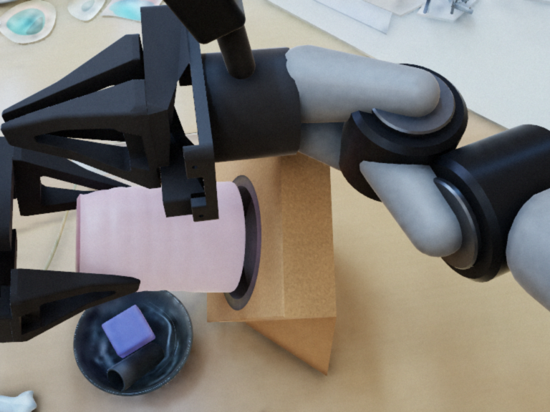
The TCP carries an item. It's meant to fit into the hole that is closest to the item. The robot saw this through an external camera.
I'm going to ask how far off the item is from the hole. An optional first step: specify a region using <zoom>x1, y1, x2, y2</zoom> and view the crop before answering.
<zoom>30, 90, 310, 370</zoom>
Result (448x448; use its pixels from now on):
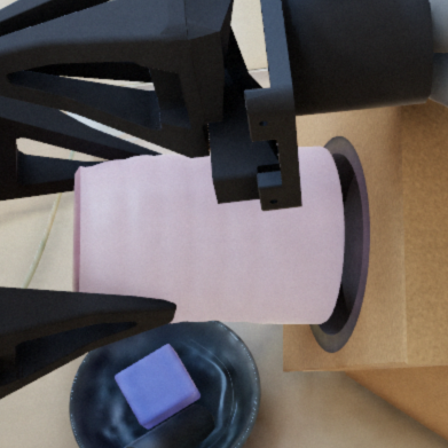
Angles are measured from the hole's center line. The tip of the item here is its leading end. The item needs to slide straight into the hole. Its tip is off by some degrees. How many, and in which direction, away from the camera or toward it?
3 degrees, toward the camera.
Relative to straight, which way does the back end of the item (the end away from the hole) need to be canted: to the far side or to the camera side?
Camera side
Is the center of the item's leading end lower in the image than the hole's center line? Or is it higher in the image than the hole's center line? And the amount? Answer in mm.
higher, 4 mm
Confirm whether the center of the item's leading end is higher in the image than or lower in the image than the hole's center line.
higher
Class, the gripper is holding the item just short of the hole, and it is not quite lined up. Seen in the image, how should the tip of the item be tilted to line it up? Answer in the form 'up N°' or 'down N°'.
down 2°
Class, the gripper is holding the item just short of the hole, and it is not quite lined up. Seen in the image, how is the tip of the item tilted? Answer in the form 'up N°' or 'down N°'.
up 2°
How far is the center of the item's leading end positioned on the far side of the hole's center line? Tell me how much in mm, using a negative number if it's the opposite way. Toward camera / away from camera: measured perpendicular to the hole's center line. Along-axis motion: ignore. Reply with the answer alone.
9
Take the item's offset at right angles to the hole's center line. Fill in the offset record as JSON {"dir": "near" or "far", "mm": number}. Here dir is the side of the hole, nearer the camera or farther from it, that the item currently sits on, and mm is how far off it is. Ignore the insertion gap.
{"dir": "far", "mm": 9}
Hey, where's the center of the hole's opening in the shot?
[331, 243]
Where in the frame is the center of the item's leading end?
[320, 234]
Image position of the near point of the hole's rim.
[363, 245]
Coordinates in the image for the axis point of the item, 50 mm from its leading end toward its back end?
[206, 234]
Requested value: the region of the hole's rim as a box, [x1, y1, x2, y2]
[305, 153, 363, 334]
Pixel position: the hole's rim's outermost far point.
[305, 242]
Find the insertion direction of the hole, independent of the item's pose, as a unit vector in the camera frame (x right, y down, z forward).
[0.93, 0.05, 0.37]
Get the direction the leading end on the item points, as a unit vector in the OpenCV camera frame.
[0.94, 0.02, 0.33]
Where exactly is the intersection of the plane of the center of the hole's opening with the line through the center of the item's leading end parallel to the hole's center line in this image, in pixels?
[325, 234]
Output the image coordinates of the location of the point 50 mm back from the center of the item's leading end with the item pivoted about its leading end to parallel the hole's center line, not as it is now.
[207, 230]
